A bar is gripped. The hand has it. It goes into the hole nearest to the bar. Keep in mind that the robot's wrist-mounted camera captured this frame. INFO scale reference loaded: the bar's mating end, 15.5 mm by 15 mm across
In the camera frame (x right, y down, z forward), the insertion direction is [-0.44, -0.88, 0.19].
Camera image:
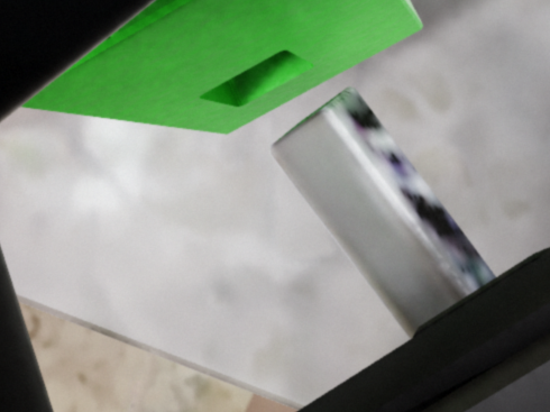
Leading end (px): (310, 115)
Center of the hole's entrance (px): (260, 80)
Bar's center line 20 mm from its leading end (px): (376, 202)
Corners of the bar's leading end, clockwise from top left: (264, 150), (296, 123), (353, 81), (326, 105)
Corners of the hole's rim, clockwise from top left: (196, 97), (284, 49), (316, 65), (239, 107)
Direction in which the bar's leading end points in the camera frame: [-0.60, -0.80, -0.07]
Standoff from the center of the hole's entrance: 8.3 mm
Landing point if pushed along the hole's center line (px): (291, 74)
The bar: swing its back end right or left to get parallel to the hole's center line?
Left
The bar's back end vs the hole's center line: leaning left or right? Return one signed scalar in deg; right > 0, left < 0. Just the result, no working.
12
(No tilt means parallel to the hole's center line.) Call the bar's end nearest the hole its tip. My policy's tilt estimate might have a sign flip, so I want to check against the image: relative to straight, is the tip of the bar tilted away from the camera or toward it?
The tip is tilted toward the camera.
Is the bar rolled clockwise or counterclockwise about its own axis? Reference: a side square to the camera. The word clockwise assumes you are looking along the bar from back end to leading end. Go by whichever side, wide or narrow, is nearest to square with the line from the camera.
Counterclockwise
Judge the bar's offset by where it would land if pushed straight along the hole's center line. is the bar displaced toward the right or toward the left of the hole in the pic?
toward the right
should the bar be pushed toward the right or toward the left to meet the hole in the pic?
toward the left
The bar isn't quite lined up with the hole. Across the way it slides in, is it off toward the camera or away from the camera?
away
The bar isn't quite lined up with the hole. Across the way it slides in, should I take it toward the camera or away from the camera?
toward
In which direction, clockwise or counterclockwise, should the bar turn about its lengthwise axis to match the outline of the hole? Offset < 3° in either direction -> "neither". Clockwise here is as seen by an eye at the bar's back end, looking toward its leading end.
Clockwise
